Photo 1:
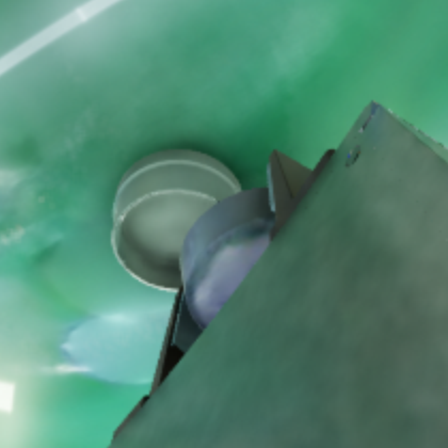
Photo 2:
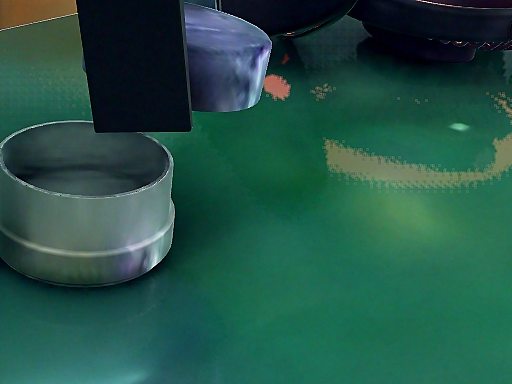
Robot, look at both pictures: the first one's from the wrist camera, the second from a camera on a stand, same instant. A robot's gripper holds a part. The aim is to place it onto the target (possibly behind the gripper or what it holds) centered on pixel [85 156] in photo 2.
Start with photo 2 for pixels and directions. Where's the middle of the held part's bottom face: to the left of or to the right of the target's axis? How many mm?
Right, 27.1 mm
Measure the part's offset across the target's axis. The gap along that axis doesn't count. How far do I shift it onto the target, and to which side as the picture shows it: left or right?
27.1 mm to the left
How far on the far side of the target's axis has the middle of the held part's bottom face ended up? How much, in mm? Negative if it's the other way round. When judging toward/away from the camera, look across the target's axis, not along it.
20.5
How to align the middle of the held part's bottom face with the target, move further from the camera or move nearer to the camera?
Nearer
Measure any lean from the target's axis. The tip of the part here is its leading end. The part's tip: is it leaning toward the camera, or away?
toward
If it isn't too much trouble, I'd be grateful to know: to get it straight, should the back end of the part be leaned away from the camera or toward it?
Toward
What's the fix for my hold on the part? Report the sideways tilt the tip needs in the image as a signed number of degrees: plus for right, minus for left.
5°
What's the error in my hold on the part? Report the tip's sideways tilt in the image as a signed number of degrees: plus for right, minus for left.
-5°
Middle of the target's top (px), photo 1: [178, 243]
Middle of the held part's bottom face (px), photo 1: [260, 255]
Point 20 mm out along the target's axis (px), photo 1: [178, 274]
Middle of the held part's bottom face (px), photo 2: [172, 77]
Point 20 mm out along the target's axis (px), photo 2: [88, 101]
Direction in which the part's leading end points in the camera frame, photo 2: [-0.21, 0.89, 0.39]
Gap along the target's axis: 22.4 mm
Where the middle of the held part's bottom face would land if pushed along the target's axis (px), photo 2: [167, 136]
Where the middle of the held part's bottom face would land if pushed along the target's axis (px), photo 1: [254, 222]
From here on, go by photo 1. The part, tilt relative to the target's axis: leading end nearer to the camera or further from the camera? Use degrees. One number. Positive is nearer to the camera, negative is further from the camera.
-1
